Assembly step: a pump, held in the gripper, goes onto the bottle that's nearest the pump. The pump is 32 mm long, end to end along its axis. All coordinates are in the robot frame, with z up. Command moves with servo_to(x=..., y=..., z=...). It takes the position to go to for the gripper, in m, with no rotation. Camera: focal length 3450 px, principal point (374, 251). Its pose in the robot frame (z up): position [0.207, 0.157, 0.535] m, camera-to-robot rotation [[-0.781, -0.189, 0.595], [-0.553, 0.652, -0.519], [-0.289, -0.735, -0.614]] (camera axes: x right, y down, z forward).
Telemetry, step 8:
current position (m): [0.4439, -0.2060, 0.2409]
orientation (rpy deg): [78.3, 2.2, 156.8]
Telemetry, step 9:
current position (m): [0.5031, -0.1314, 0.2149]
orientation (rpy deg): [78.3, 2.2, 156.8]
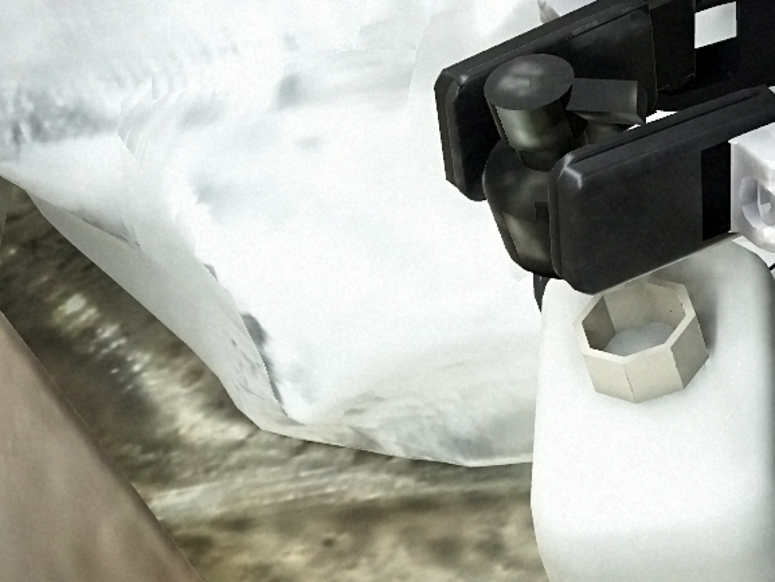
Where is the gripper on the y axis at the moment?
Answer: -0.1314
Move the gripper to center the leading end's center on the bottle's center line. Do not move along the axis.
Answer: servo_to(x=0.4952, y=-0.1275, z=0.2149)
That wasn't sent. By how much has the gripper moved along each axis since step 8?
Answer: [0.0592, 0.0746, -0.0260]
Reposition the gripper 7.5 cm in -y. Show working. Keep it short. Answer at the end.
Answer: Now at [0.5031, -0.1314, 0.2149]
Move by [0.0000, -0.0750, 0.0000]
x: 0.5031 + 0.0000 = 0.5031
y: -0.1314 - 0.0750 = -0.2064
z: 0.2149 + 0.0000 = 0.2149
Final answer: servo_to(x=0.5031, y=-0.2064, z=0.2149)
